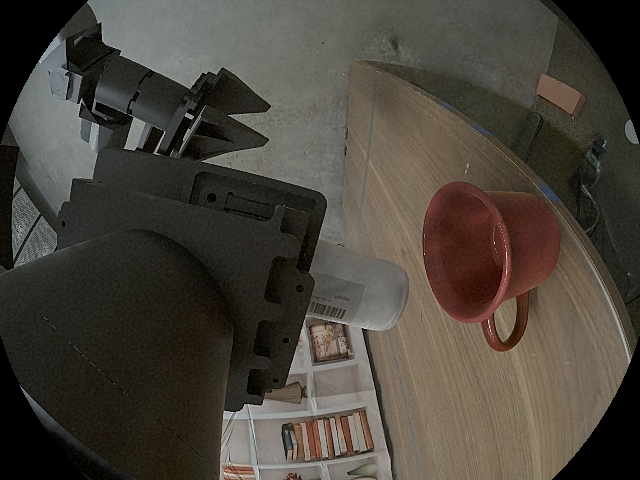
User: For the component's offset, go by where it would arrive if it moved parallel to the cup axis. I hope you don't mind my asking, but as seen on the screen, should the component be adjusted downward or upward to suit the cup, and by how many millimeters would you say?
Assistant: Upward, 23 mm

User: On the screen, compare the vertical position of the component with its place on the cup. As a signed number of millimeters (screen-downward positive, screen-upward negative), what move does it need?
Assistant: -23 mm

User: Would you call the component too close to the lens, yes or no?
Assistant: No

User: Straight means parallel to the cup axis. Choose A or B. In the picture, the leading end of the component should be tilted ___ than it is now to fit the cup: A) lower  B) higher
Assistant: B

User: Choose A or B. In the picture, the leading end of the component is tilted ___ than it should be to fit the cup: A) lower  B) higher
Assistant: A
